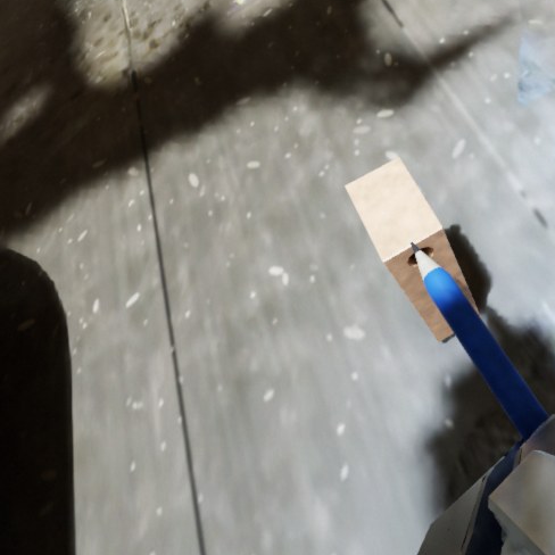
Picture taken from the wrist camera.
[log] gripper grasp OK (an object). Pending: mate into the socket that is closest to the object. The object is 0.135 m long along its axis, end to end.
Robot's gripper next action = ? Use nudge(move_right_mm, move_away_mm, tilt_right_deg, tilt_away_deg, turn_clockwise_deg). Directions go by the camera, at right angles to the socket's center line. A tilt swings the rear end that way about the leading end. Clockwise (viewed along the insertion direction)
nudge(0.4, 9.7, -4, -2, 0)

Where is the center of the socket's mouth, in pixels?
(421, 256)

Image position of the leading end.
(411, 242)

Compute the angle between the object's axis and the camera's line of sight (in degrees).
60.2°

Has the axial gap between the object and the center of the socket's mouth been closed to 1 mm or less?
Yes

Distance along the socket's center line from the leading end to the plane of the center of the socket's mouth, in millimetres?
0 mm

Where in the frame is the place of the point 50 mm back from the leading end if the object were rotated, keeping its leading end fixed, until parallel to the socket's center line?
(504, 409)

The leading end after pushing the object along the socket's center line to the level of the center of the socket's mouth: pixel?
(411, 242)
